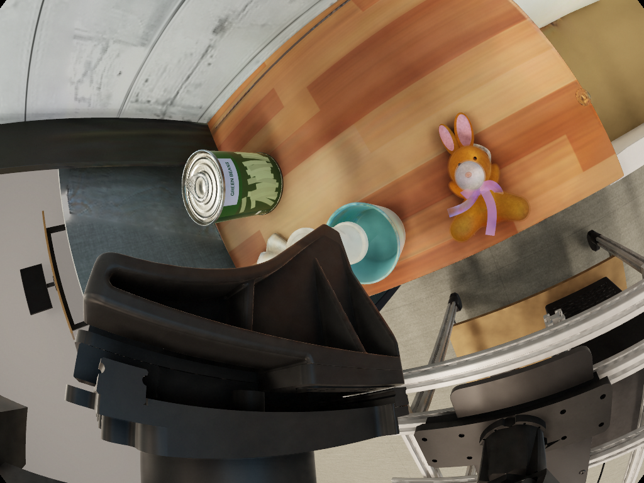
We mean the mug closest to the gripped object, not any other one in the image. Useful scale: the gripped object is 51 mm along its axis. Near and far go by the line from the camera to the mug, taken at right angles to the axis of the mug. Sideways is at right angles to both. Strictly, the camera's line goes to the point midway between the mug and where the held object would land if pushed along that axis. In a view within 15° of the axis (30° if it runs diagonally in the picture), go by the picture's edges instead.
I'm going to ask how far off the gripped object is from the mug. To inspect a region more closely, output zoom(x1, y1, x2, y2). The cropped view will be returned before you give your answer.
zoom(280, 160, 450, 330)
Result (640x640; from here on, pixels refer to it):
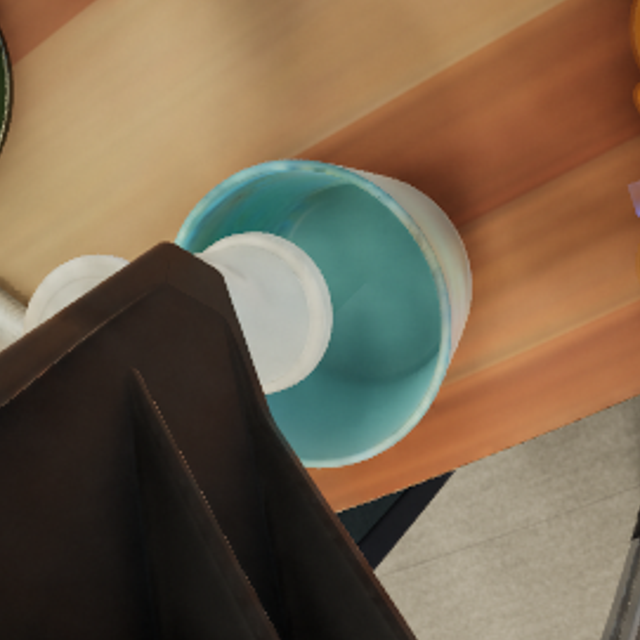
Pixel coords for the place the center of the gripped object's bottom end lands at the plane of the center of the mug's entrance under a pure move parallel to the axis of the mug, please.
[268, 308]
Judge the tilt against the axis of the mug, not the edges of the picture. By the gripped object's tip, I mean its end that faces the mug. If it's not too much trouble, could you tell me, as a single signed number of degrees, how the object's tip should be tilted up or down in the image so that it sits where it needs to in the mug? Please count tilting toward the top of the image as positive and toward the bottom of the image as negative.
+4°
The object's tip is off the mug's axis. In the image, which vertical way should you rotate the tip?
Up
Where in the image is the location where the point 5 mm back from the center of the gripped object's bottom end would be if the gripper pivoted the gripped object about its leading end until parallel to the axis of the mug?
[248, 317]
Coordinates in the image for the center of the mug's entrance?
[297, 318]
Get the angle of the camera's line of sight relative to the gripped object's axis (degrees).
28°
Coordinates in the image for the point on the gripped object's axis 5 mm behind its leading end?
[248, 315]
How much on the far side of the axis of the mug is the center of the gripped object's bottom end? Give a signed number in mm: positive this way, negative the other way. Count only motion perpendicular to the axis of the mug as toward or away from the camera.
4.5
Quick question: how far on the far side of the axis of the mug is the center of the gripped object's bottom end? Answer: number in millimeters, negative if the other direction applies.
4.5
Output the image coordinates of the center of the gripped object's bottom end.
[260, 311]
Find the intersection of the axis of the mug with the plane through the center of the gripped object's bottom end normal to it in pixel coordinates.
[290, 322]
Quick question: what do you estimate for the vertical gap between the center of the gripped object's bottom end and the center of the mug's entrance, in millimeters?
3.2 mm
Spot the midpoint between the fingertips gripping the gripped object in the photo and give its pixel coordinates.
[106, 313]
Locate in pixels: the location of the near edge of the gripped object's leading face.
[326, 279]
